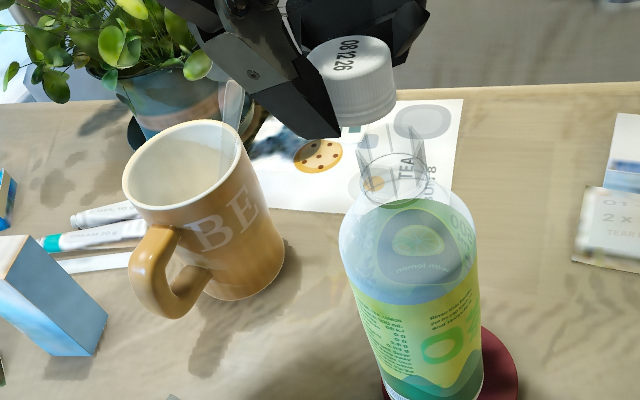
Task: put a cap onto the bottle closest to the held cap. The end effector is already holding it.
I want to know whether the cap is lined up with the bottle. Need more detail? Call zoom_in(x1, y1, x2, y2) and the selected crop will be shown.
zoom_in(280, 40, 460, 220)
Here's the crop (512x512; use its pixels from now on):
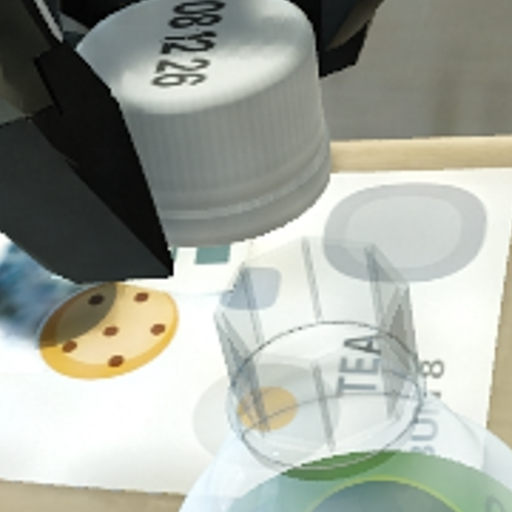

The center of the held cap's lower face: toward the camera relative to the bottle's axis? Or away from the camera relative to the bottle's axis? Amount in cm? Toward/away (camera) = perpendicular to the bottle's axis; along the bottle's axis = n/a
away, 0.7 cm

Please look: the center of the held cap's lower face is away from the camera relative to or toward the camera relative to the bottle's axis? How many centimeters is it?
away, 0.7 cm

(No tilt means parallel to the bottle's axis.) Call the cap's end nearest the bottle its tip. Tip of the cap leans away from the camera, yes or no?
No

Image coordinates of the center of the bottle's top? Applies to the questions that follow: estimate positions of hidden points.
[309, 298]

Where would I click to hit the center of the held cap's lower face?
[211, 182]

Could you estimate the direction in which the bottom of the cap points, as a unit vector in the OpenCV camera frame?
[0.16, 0.74, 0.66]

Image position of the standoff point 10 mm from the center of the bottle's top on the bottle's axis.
[298, 243]

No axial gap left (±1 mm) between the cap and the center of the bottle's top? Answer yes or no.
no

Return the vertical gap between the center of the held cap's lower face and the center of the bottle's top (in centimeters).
1.8 cm

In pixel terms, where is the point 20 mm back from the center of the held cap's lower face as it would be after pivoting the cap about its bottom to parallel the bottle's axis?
[180, 54]

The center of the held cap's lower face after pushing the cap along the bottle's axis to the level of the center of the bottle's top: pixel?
[234, 281]
